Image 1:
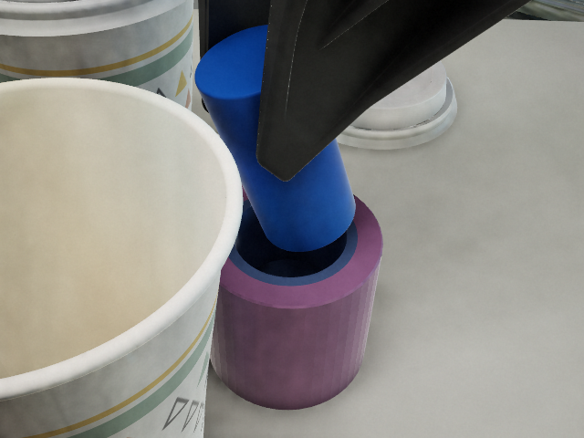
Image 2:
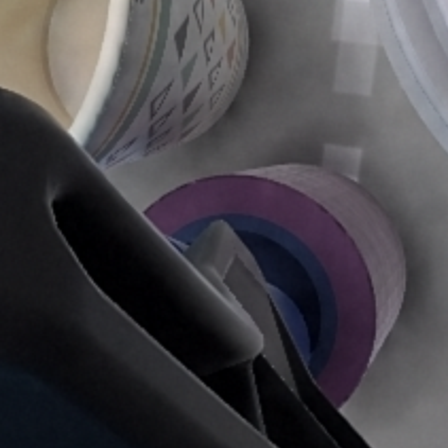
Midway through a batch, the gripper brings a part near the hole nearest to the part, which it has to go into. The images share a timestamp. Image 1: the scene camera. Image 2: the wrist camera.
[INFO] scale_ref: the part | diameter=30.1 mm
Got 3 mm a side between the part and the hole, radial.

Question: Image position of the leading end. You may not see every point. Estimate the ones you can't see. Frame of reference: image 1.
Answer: (308, 214)
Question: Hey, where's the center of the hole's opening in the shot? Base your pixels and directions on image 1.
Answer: (290, 233)
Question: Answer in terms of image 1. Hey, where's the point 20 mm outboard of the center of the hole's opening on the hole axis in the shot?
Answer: (291, 185)
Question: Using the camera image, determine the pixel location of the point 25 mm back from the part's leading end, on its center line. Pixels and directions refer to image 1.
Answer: (287, 157)
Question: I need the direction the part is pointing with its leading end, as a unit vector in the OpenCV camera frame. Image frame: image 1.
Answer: [0.26, 0.65, 0.71]
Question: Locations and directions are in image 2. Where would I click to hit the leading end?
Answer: (237, 349)
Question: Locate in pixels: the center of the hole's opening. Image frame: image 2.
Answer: (234, 314)
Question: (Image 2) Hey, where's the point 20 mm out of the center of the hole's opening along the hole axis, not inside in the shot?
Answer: (203, 335)
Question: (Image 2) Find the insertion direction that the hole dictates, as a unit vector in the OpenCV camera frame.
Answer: [0.34, 0.06, 0.94]
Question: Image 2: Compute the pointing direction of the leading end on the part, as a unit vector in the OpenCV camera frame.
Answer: [0.35, 0.35, 0.87]
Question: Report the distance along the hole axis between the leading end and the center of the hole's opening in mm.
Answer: 6 mm
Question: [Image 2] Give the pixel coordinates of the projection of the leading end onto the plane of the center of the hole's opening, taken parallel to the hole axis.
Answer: (245, 343)
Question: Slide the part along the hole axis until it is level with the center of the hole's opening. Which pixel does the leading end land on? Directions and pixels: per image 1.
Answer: (308, 227)
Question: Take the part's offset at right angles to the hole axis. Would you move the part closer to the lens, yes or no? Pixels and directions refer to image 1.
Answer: Yes
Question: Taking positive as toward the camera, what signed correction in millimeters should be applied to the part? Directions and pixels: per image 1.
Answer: +3 mm
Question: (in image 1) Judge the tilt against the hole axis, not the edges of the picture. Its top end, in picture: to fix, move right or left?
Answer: right
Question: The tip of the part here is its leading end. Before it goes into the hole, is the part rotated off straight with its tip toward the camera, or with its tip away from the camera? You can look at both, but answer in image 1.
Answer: It's rotated with its tip away from the camera.
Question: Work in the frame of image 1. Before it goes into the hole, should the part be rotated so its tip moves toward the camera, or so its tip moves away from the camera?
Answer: It should be rotated so its tip moves toward the camera.
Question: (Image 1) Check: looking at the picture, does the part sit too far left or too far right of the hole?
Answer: Too far right
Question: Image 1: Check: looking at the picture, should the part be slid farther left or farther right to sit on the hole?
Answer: Farther left
